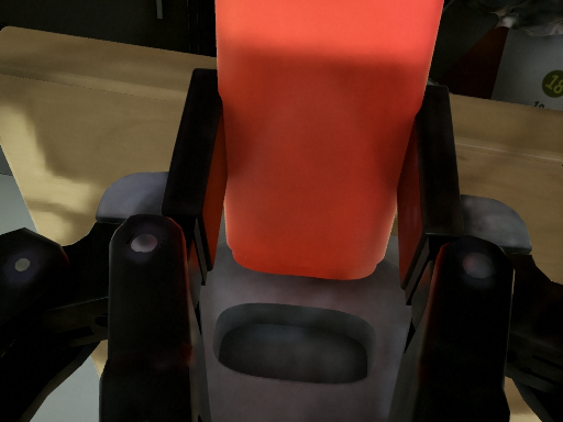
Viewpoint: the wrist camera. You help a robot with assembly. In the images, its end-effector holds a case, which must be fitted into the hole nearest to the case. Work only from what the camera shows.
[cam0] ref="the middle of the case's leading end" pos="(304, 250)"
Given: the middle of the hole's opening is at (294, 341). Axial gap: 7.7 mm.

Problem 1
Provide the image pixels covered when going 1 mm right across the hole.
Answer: 3.8
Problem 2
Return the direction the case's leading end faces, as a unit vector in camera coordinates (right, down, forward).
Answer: [-0.02, 0.63, 0.77]
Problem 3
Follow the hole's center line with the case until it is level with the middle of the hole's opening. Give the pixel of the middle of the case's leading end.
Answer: (303, 262)
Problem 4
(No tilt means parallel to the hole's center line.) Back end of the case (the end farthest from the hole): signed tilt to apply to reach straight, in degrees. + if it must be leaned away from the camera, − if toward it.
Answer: -9°
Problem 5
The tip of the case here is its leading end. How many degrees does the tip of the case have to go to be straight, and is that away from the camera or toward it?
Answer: 9°, away from the camera
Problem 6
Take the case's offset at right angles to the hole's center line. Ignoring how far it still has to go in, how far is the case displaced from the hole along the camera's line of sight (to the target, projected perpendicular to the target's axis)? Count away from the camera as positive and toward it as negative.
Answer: +23.6 mm
